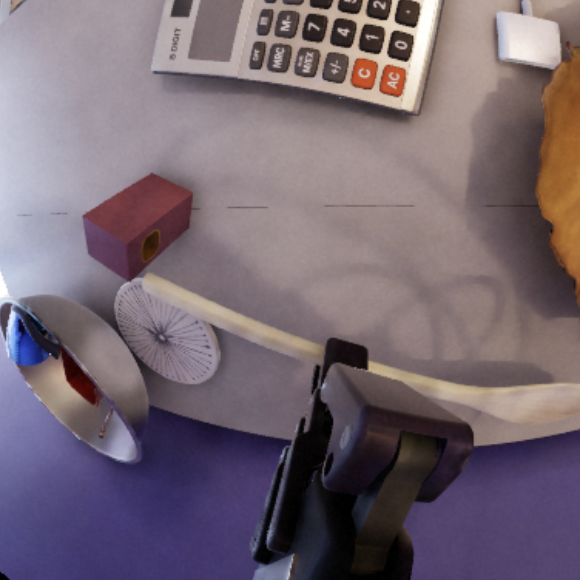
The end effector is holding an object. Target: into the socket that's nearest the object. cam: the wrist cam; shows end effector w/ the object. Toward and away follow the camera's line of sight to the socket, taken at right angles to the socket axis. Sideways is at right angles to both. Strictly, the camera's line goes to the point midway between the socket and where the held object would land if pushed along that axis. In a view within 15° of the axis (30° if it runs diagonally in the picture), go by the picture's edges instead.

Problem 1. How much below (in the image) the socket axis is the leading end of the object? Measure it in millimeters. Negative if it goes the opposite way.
18.4
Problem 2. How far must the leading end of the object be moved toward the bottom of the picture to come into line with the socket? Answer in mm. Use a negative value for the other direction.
-18.4
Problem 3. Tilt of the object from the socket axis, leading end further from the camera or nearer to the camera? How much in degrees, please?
1° nearer
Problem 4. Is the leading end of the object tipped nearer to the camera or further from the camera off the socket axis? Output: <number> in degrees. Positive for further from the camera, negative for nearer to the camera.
-1
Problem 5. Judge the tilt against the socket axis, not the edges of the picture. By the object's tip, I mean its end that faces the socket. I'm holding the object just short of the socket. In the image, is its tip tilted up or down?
Down
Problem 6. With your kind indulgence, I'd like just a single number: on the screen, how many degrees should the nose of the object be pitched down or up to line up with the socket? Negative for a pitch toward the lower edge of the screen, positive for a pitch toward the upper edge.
+5°
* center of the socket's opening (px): (150, 245)
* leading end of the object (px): (145, 281)
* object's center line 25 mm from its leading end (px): (184, 299)
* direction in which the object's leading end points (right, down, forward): [-0.94, -0.33, 0.01]
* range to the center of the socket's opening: 18.7 cm
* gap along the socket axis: 6.6 mm
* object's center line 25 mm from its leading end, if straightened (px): (182, 302)
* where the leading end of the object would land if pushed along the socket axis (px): (136, 275)
